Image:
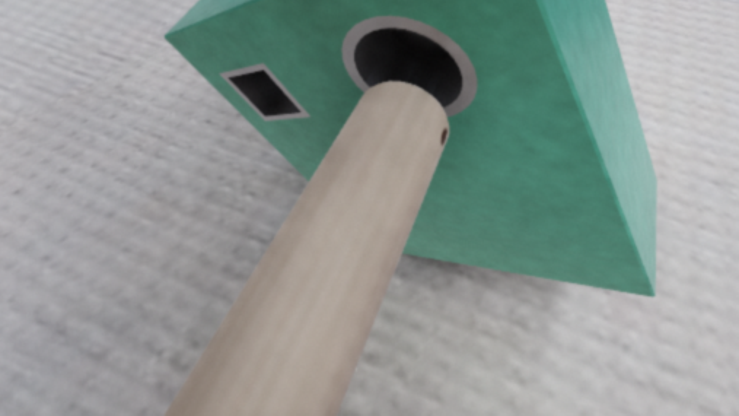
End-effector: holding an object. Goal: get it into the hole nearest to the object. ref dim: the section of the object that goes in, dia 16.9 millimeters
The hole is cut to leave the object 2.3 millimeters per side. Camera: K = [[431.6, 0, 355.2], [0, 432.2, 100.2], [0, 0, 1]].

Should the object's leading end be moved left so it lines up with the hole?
yes
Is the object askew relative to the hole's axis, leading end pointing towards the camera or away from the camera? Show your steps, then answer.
Leading end at (407, 111)
30 mm back along its center line: (333, 257)
If it were straight, that would be at (338, 266)
The difference has a component of 4.9 px towards the camera
At about 1.83 px/mm, that's 4.9 / 1.83 = 2.7 mm
Its back end leans asin(2.7 / 30) = 5° that way, so its leading end points away from the camera
=> away
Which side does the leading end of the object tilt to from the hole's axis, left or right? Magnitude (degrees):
2° right
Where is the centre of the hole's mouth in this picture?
(406, 72)
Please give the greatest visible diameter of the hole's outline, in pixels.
114
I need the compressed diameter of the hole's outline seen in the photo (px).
74
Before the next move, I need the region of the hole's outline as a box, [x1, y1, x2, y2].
[354, 28, 462, 110]
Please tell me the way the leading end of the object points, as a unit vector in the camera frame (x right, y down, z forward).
[0.42, -0.66, 0.62]
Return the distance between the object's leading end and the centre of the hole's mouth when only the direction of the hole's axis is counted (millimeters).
7.3
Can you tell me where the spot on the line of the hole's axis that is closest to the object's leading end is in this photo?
(392, 100)
